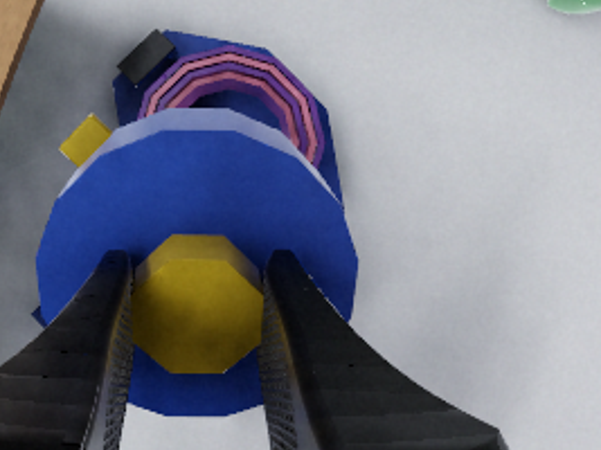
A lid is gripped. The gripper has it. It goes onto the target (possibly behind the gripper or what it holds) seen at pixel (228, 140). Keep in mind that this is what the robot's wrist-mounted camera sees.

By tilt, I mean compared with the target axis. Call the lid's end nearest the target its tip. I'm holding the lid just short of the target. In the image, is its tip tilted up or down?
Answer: Up

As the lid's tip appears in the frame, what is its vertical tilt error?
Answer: Tip tilted up

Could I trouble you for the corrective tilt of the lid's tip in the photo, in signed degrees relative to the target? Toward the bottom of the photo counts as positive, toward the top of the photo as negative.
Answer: +17°

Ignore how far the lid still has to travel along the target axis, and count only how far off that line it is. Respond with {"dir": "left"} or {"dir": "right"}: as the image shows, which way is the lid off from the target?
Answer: {"dir": "left"}

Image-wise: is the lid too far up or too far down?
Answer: Too far down

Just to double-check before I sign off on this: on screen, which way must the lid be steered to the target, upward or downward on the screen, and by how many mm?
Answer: Upward, 29 mm

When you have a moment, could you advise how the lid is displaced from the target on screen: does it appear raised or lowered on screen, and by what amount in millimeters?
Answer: Lowered, 29 mm

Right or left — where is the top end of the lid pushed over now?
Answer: It is pushed over to the right.

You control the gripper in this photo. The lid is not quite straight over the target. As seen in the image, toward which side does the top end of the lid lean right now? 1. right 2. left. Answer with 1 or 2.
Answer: 1

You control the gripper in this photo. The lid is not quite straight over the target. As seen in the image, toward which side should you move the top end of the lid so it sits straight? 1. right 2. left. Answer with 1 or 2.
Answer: 2
